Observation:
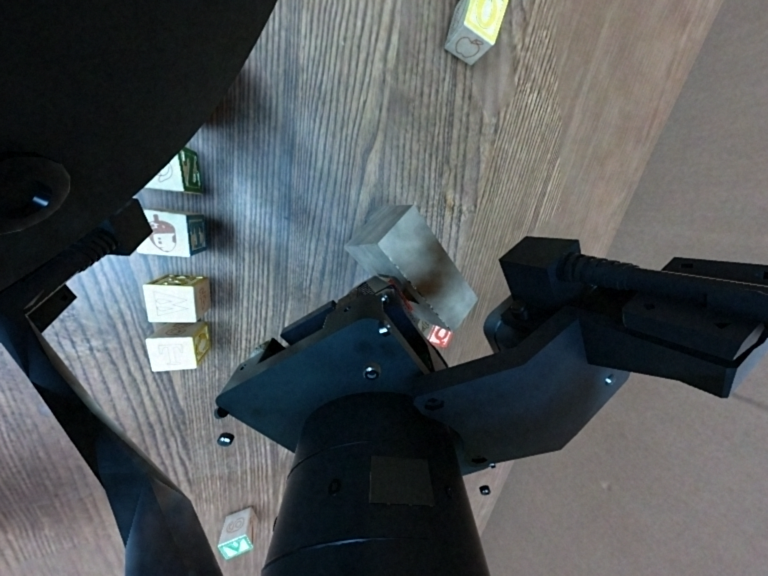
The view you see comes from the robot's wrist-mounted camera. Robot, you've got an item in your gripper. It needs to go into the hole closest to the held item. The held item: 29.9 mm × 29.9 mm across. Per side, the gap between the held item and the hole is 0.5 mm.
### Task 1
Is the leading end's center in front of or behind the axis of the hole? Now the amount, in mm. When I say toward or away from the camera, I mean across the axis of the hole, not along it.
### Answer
Unclear from this view: somewhere between 8.0 mm in front and 5.0 mm behind. I'd look again from closer, or from another side.
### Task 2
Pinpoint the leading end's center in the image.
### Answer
[394, 291]
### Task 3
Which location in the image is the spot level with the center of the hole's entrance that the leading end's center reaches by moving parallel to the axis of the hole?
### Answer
[398, 287]
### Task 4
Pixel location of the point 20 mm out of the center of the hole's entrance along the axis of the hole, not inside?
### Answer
[381, 307]
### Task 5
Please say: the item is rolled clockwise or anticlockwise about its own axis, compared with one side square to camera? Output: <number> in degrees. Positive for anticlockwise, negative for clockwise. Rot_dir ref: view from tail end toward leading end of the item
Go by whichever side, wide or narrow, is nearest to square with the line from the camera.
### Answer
-21.3
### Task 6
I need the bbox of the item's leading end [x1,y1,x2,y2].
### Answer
[376, 275, 414, 309]
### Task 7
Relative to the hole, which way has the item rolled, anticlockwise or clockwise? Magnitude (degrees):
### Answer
Anticlockwise, 5.7°
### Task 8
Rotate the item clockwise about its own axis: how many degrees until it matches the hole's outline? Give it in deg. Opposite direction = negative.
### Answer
5.7
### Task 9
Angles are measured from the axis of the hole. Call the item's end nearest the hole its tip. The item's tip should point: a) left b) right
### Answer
a
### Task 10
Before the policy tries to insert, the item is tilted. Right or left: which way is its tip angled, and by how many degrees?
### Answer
Right, 7.5 degrees
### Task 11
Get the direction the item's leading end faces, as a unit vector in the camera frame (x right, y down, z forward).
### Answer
[0.73, -0.65, 0.23]
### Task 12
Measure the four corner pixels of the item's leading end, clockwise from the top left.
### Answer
[376, 275], [391, 277], [414, 309], [396, 303]
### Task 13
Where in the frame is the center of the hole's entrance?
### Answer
[397, 288]
